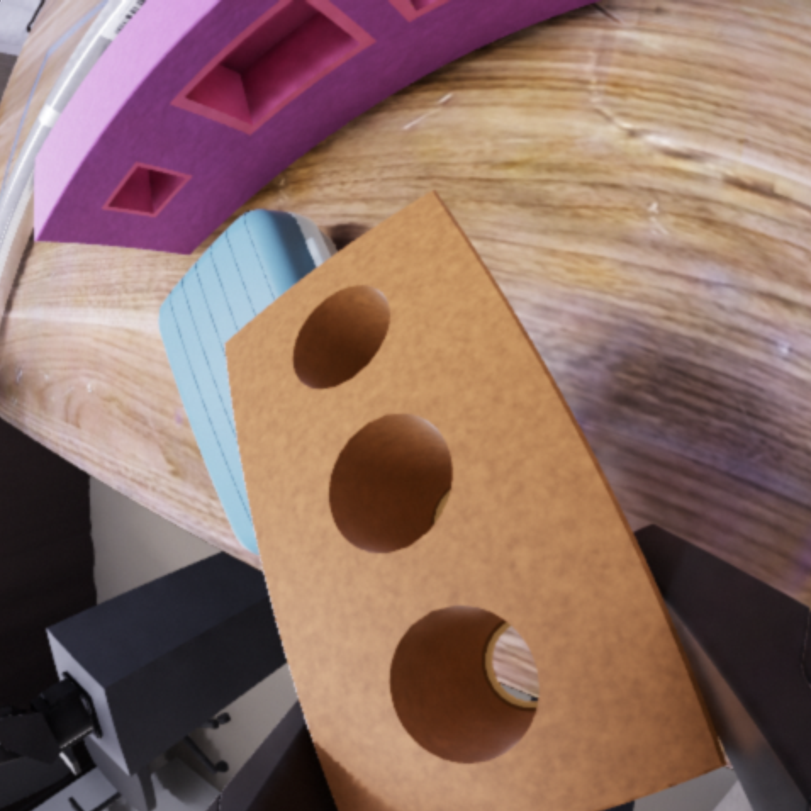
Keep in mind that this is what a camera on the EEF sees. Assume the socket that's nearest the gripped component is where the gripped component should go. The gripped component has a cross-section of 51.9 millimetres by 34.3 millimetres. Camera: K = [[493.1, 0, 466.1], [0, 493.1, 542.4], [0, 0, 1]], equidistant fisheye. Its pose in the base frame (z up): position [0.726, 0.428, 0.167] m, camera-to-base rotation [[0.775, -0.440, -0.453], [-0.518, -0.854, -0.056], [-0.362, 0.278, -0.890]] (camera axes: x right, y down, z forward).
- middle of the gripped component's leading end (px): (365, 308)
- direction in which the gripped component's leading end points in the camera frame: [-0.35, -0.89, 0.28]
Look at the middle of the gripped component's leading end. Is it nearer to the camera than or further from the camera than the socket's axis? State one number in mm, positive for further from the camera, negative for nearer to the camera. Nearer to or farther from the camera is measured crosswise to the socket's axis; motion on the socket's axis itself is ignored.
-25
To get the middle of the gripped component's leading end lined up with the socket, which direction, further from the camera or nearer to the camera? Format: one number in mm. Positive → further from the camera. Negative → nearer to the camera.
25
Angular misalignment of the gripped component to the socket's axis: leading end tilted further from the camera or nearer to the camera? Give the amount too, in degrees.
25 degrees further
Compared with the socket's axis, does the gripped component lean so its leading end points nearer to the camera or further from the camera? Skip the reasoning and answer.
further
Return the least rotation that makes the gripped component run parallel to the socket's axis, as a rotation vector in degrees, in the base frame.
[21, -5, -13]
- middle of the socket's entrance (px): (271, 65)
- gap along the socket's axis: 118 mm
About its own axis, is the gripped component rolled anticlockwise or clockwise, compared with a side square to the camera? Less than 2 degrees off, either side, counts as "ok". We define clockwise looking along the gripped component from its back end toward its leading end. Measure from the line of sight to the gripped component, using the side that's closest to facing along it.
anticlockwise
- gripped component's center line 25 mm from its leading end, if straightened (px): (402, 414)
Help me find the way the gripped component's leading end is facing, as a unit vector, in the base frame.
[0.00, 0.93, -0.37]
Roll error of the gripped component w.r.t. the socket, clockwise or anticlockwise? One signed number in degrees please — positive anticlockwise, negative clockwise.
-9
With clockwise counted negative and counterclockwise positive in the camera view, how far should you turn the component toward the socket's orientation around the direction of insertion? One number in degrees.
+9°
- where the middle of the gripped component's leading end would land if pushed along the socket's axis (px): (265, 13)
